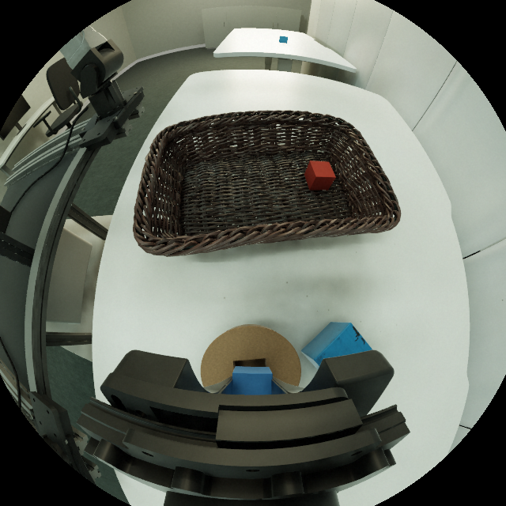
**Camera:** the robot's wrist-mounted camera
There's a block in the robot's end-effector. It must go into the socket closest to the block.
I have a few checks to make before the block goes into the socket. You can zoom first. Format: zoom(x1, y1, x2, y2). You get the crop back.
zoom(210, 320, 310, 420)
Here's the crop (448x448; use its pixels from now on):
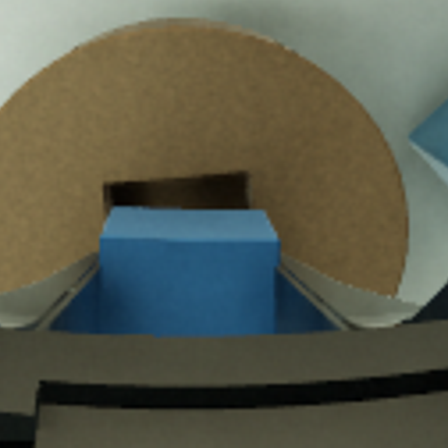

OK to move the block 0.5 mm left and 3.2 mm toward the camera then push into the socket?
Not yet. Tilt the block's back end 5° away from the camera, pivoting on its leading end. Turn it 7° counterclockwise, as seen from its back end. Then make that move, and slide it straight in.
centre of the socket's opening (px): (182, 245)
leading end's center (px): (186, 278)
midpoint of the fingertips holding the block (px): (181, 271)
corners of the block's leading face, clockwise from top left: (112, 206), (264, 209), (260, 345), (108, 342)
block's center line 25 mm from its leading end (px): (187, 315)
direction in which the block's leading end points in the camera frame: [-0.02, 0.39, 0.92]

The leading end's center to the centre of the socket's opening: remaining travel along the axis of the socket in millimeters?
Hard to tell at this size: roughly 0 to 19 mm. A closer look would settle it.
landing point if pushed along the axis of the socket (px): (185, 259)
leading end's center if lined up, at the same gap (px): (183, 264)
